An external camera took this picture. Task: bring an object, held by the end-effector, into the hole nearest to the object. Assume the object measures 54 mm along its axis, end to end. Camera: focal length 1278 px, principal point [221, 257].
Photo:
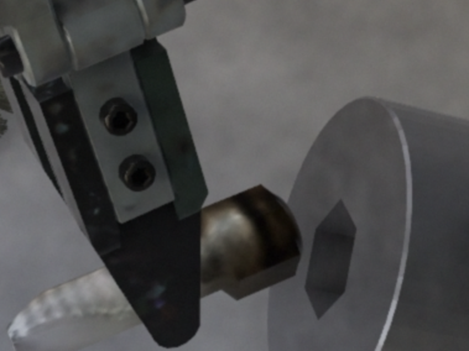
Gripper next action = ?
Tilt the object's back end 33° toward the top of the picture, pivoting on its leading end. Move the object 4.6 mm toward the bottom of the picture and 3.6 mm toward the viewer. Then guide it straight in.
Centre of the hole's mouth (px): [329, 259]
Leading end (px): [289, 225]
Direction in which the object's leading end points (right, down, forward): [0.90, -0.38, 0.23]
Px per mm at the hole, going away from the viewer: 2.1
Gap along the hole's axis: 7.5 mm
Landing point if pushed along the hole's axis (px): [327, 232]
